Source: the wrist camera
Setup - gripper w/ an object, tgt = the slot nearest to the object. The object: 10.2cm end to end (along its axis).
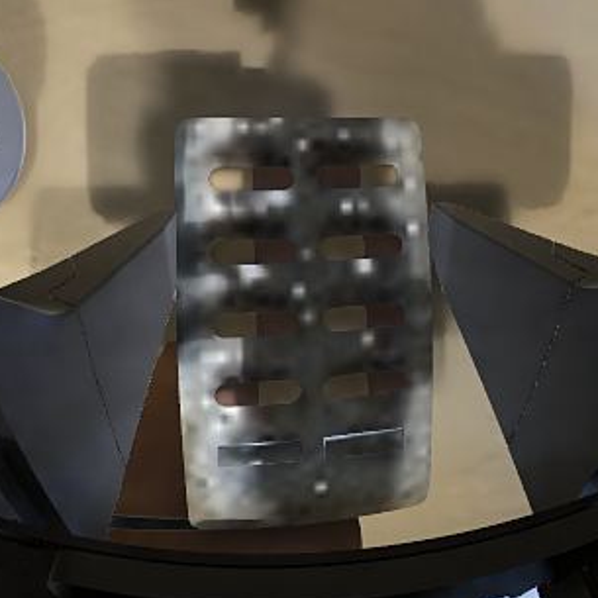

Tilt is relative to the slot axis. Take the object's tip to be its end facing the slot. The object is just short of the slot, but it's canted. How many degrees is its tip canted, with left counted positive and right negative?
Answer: +2.8°
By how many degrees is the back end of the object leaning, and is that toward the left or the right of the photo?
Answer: 2.8°, toward the right.
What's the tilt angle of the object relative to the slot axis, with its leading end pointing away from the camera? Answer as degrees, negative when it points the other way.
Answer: -17.6
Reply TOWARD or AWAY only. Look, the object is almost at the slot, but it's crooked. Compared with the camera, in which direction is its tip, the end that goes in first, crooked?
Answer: TOWARD
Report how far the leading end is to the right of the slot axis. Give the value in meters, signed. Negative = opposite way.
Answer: 0.0373
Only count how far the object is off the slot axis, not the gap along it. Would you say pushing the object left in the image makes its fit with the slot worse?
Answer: No
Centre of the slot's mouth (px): (160, 525)
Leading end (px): (313, 522)
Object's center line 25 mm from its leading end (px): (312, 438)
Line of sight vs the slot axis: 39.9°
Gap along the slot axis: 0.0021 m
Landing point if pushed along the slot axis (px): (312, 527)
